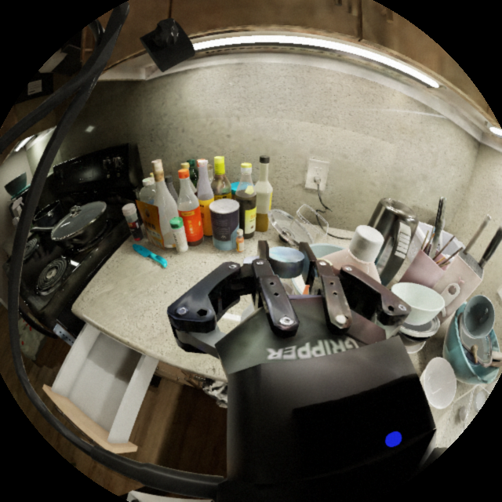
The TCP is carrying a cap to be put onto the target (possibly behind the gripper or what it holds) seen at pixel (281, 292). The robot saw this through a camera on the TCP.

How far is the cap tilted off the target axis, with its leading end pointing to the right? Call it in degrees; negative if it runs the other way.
4
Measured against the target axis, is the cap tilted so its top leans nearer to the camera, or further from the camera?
further
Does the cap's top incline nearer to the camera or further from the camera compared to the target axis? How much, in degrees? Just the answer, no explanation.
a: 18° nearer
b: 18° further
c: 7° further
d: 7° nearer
b
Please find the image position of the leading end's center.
[283, 269]
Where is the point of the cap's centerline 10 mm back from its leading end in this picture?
[284, 258]
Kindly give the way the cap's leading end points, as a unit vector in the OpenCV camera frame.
[-0.05, 0.92, 0.38]
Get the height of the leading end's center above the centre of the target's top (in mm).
28.4 mm
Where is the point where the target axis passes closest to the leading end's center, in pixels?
[285, 271]
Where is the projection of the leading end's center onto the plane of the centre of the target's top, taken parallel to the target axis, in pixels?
[278, 290]
